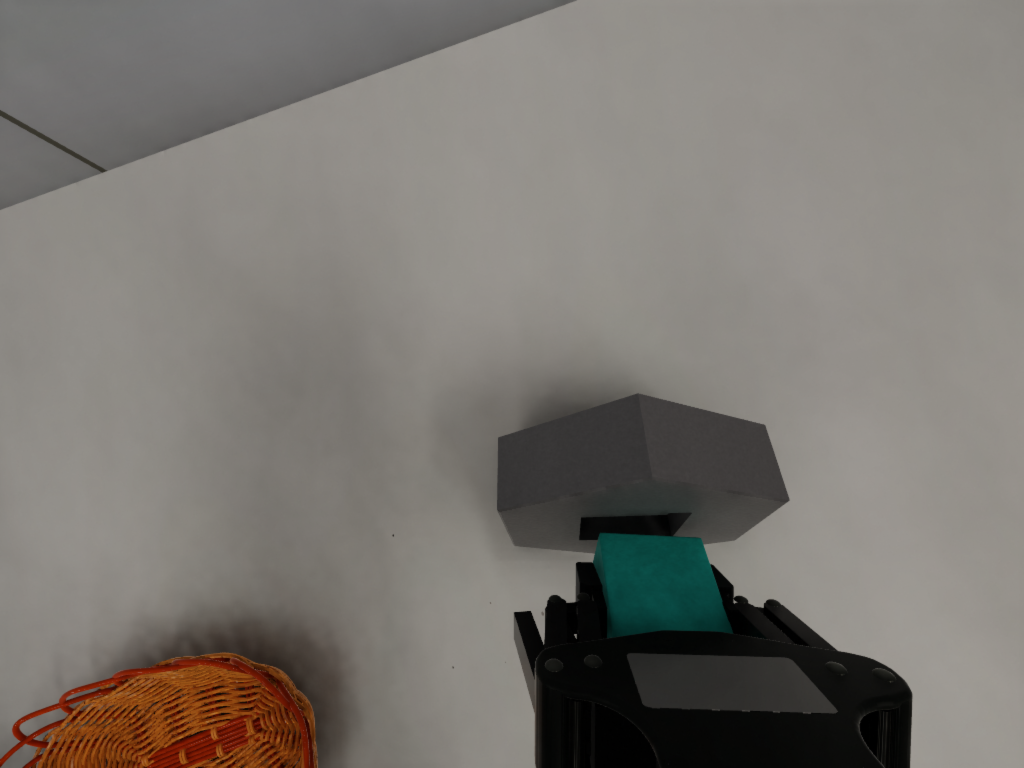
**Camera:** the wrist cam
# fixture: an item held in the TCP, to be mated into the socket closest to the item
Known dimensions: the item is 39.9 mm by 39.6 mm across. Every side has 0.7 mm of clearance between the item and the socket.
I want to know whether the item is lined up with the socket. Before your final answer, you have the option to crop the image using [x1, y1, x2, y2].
[470, 470, 690, 690]
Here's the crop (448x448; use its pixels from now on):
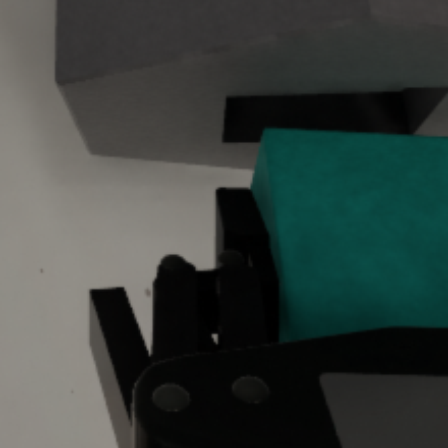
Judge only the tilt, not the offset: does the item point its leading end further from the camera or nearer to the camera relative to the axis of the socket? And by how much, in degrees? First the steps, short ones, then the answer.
If it were straight, the item would be seen about 80° from end-on
It's seen about 59° from end-on
Its back end leans 80 - 59 = 21° nearer to the camera, so its leading end points further from the camera
So: further, 21°
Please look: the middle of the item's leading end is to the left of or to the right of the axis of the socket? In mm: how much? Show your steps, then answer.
Leading end at x=347, y=188, socket at x=325, y=117
Gap along the axis ≈ 12.3 mm
Pushed straight in, it lands at x=338, y=127
Its miss has a component of 11.5 px to the right
Scale that way ≈ 4.94 px/mm
Offset = 11.5 / 4.94 = 2.3 mm
So: right, 2.3 mm
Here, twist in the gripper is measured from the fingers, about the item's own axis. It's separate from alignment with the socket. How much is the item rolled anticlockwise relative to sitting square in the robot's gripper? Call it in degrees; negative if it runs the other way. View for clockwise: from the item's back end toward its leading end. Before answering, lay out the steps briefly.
Across its leading end, its midline runs from x=250, y=183 to x=445, y=194
Square in the fingers, that would run from x=249, y=186 to x=446, y=191
So it's rolled about 2° clockwise
So: -2
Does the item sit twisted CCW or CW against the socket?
It sits twisted 7° CW.
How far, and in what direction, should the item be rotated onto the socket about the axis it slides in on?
7 degrees counterclockwise
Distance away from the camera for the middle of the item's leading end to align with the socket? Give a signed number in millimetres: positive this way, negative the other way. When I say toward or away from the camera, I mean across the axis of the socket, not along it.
-9.3
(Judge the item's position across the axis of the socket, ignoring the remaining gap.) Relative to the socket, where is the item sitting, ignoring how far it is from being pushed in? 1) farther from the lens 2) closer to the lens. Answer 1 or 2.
1
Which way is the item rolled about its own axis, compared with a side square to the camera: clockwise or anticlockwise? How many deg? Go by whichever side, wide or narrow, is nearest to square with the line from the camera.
clockwise, 17°
